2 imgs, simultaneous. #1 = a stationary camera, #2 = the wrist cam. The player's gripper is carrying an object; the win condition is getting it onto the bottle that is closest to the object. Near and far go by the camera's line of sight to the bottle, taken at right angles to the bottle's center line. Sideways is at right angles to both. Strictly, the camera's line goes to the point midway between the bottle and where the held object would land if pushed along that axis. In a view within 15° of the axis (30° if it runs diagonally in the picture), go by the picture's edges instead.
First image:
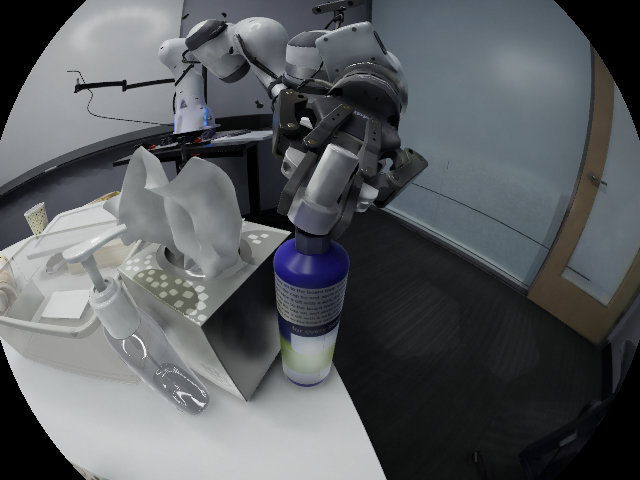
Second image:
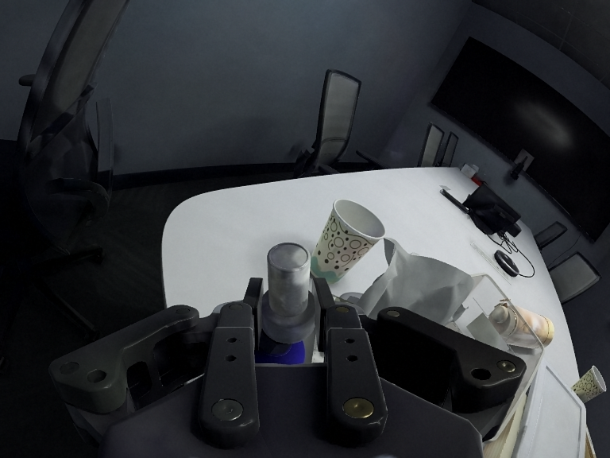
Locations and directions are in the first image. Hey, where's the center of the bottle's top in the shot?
(312,228)
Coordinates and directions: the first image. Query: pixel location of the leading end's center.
(308,219)
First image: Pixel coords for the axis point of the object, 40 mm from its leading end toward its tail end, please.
(339,161)
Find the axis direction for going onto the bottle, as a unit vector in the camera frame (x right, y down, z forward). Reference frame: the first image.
[-0.05, 0.86, 0.52]
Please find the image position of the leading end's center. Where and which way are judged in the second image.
(288,320)
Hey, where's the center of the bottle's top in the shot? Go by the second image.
(279,326)
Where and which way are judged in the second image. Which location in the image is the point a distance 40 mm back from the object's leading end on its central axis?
(288,266)
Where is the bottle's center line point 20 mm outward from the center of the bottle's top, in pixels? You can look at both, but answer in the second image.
(294,305)
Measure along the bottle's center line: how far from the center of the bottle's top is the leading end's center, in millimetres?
6 mm
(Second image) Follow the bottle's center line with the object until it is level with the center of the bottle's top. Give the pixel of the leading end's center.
(284,326)
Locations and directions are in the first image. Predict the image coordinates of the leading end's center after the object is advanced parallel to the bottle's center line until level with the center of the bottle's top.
(308,228)
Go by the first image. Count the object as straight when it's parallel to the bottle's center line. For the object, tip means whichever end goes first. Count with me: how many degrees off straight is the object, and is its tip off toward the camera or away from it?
4 degrees, away from the camera.
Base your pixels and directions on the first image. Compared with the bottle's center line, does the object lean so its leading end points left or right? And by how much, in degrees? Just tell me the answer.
left, 22°
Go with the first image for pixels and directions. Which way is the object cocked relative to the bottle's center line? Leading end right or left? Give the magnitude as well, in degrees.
left, 22°
